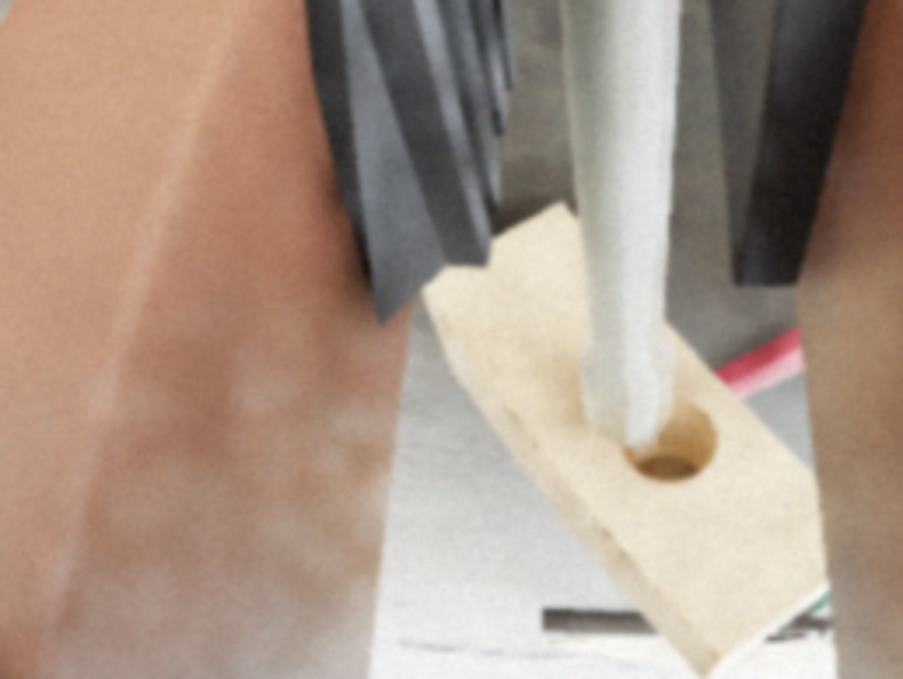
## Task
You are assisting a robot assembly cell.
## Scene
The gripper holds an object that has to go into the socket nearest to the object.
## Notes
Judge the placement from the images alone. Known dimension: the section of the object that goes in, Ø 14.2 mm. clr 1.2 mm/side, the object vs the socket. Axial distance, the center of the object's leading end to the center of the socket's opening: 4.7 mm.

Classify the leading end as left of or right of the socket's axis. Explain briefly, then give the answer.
Leading end at [627, 408], socket at [669, 439]
Gap along the axis ≈ 4.7 mm
Pushed straight in, it lands at [627, 416]
Its miss has a component of 41.6 px left
Scale that way ≈ 5.79 px/mm
Offset = 41.6 / 5.79 = 7.2 mm
So: left
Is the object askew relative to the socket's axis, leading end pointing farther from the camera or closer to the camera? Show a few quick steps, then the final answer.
Leading end at [627, 408]
50 mm back along its center line: [624, 296]
If it were straight, that would be at [622, 284]
The difference has a component of 11.4 px closer to the camera
At about 6.41 px/mm, that's 11.4 / 6.41 = 1.8 mm
Its tail end leans asin(1.8 / 50) = 2° that way, so its leading end points farther from the camera
So: farther
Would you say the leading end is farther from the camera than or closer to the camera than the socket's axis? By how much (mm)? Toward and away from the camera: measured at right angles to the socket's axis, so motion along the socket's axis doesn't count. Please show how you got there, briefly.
Leading end at [627, 408], socket at [669, 439]
Gap along the axis ≈ 4.7 mm
Pushed straight in, it lands at [627, 416]
Its miss has a component of 22.4 px farther from the camera
Scale that way ≈ 5.0 px/mm
Offset = 22.4 / 5.0 = 4.5 mm
So: 4.5 mm farther
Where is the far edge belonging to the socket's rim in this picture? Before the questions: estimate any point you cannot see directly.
[669, 397]
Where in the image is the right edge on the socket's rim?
[718, 438]
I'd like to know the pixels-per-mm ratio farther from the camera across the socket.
5.0
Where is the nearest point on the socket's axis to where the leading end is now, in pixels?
[669, 431]
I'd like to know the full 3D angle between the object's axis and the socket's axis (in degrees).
2
